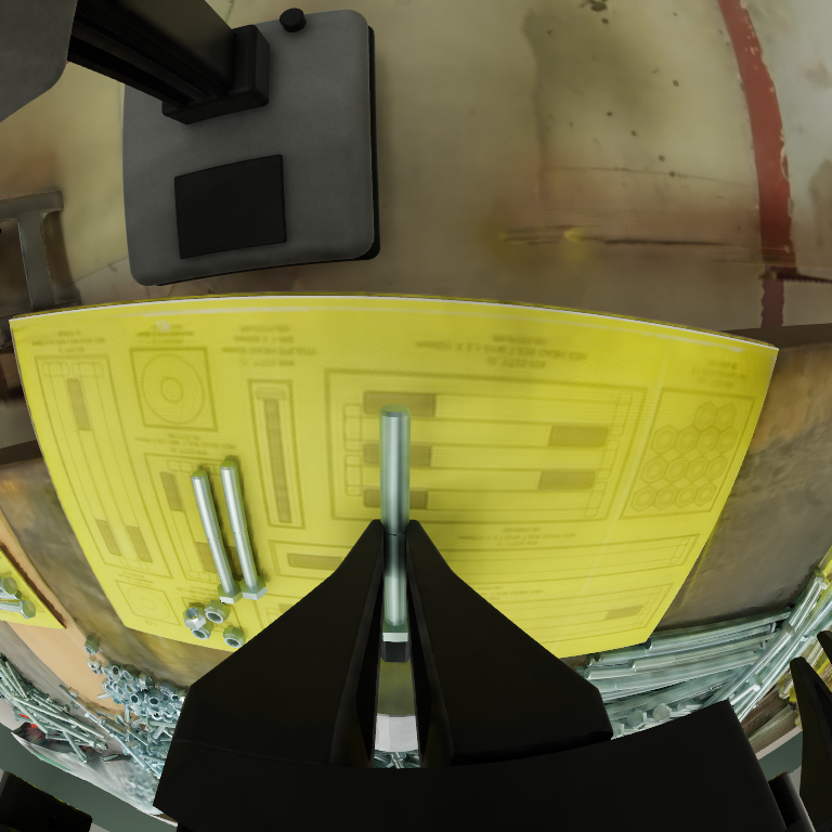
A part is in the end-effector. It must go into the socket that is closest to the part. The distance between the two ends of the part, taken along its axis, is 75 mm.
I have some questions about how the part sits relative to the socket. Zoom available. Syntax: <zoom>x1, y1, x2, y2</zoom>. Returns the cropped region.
<zoom>250, 470, 510, 730</zoom>
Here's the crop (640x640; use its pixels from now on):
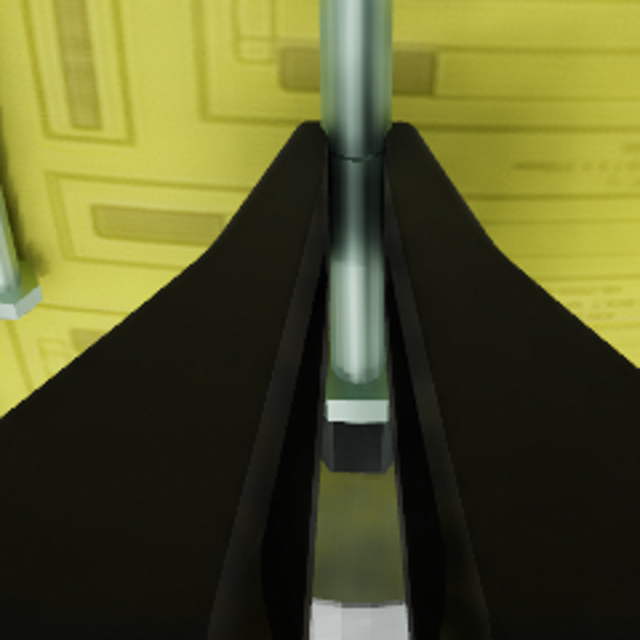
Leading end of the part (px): (358, 389)
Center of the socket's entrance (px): (358, 435)
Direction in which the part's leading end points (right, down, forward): [-0.02, 0.94, 0.33]
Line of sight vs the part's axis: 41 deg
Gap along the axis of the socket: 20 mm
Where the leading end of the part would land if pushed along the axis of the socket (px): (357, 464)
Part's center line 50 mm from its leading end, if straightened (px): (364, 100)

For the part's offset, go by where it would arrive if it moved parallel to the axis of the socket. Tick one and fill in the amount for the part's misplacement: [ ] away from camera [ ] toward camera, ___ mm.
Toward camera, 5 mm

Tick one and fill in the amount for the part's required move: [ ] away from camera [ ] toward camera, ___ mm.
Away from camera, 5 mm

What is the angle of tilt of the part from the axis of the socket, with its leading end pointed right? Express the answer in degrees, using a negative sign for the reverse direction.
1

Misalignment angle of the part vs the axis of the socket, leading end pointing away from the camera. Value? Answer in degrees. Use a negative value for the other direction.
-5

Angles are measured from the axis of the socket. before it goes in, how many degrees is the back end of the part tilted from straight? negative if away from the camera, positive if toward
-5°
